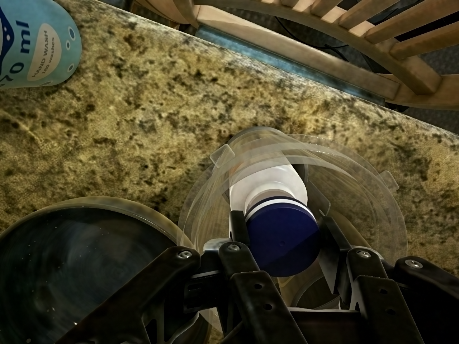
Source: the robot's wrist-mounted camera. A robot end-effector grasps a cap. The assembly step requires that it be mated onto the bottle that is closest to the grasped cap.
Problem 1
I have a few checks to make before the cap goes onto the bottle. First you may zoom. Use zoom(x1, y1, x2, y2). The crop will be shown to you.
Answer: zoom(200, 160, 340, 300)
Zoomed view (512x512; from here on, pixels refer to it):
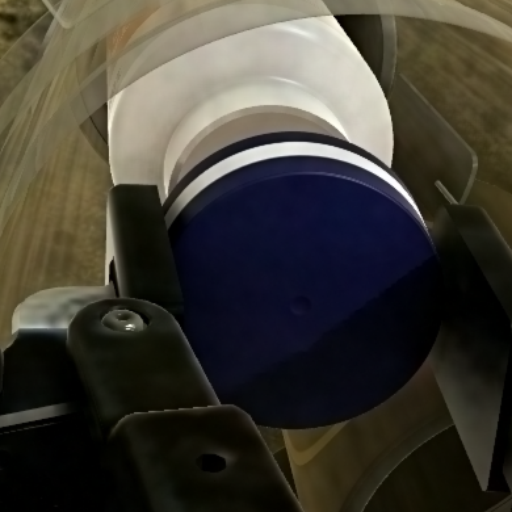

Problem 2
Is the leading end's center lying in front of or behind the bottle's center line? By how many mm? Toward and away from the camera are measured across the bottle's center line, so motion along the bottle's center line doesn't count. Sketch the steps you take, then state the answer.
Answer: Leading end at [286, 259], bottle at [266, 198]
Gap along the axis ≈ 17.9 mm
Pushed straight on, it lands at [269, 208]
Its miss has a component of 9.6 px away from the viewer
Scale that way ≈ 5.77 px/mm
Offset = 9.6 / 5.77 = 1.7 mm
Answer: Behind, 1.7 mm
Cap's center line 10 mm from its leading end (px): [296, 293]
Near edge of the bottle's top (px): [237, 109]
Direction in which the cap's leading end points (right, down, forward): [0.00, -0.29, 0.96]
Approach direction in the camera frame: [-0.01, -0.28, 0.96]
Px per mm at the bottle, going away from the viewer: 5.8
